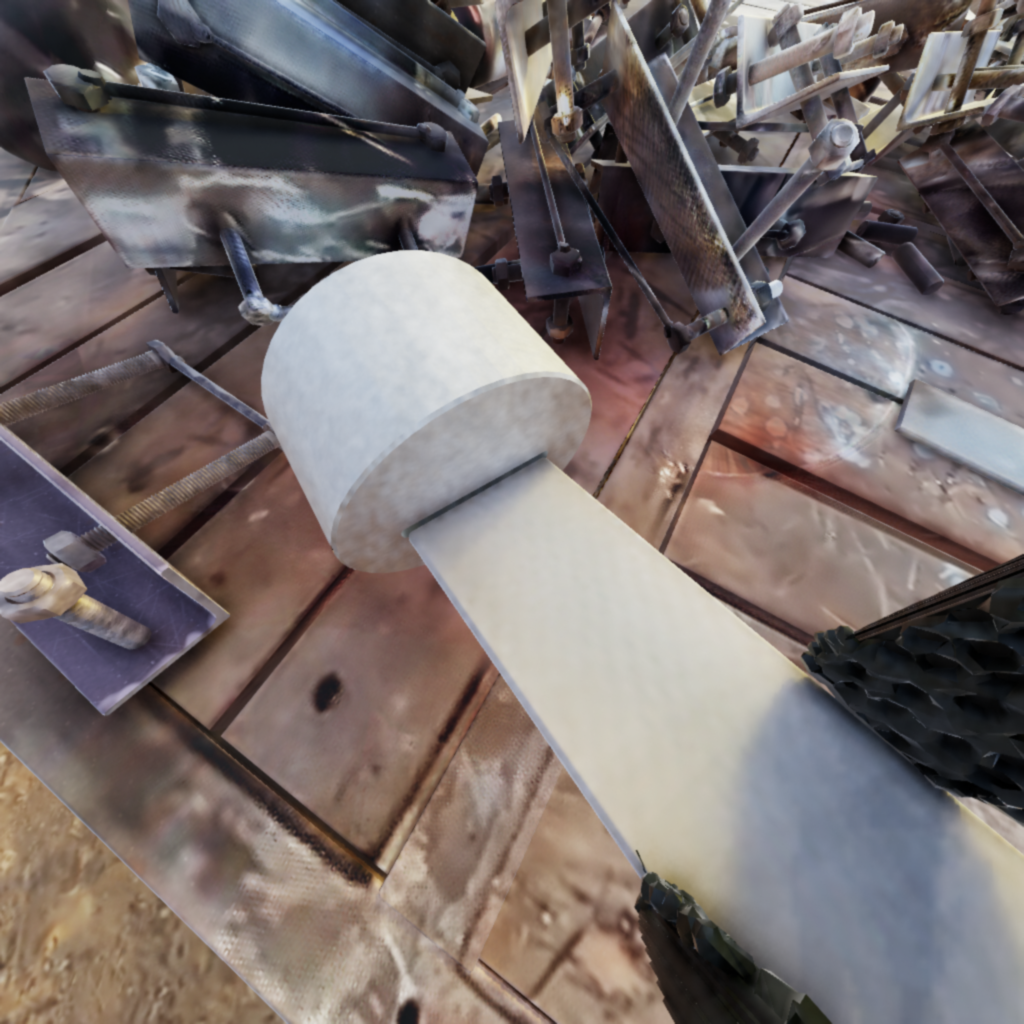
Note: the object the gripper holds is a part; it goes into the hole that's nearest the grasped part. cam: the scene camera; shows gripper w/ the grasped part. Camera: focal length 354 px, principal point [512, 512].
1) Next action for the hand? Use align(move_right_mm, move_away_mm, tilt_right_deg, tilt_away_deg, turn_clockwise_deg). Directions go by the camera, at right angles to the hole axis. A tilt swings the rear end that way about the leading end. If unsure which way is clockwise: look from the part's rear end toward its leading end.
align(-0.1, 0.7, -7, 14, -5)
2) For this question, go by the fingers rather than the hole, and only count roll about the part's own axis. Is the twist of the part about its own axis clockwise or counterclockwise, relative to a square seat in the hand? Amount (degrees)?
counterclockwise, 1°
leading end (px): [481, 495]
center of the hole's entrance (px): [479, 492]
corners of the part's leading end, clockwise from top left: [406, 533], [544, 455], [544, 464], [410, 541]
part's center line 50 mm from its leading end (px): [665, 691]
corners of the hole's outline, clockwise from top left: [399, 532], [548, 448], [546, 459], [404, 539]
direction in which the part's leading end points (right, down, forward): [-0.60, -0.62, 0.51]
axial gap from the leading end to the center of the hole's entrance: 1.2 mm
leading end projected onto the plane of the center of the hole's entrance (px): [479, 491]
